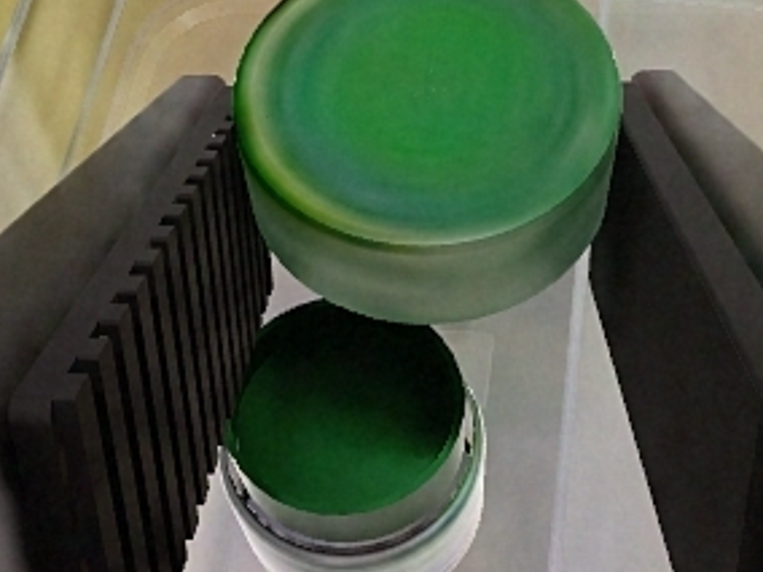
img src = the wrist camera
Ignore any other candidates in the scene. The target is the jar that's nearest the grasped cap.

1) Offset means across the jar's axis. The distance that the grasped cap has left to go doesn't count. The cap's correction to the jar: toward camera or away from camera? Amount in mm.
Toward camera, 8 mm.
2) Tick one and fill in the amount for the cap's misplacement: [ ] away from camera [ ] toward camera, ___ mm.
Away from camera, 8 mm
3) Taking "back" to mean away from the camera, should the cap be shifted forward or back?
forward
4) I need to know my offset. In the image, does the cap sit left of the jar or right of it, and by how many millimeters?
Right of it, 12 mm
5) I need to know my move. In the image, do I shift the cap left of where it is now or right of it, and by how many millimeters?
Left of it, 12 mm
